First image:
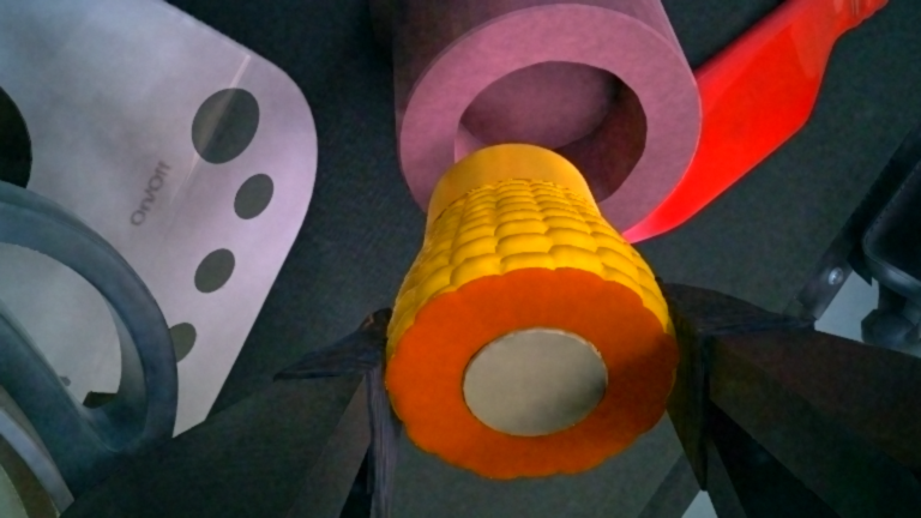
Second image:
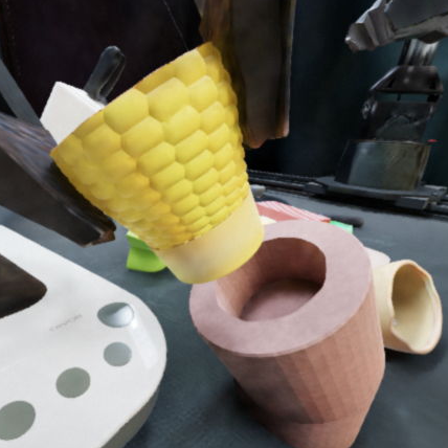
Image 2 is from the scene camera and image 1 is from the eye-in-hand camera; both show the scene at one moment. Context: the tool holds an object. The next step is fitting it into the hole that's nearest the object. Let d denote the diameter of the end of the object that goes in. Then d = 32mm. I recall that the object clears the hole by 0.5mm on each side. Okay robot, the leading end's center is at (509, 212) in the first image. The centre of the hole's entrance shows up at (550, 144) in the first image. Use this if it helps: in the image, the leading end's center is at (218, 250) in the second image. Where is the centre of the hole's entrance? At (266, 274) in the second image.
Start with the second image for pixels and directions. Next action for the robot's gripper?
Swing the object's back end 5° closer to the camera, pivoting on its leading end. Move the object 8.6 mm right and 0.8 mm farther from the camera. Then push it straight in.
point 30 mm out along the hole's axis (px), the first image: (577, 263)
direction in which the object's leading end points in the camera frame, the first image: [-0.04, -0.60, 0.80]
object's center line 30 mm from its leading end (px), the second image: (155, 144)
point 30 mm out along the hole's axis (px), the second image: (225, 188)
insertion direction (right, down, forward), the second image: [0.47, 0.70, 0.54]
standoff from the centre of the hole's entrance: 15.9 mm
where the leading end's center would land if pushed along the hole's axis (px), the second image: (240, 289)
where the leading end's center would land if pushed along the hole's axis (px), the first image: (499, 152)
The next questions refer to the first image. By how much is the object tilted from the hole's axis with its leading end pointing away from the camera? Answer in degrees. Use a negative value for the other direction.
6
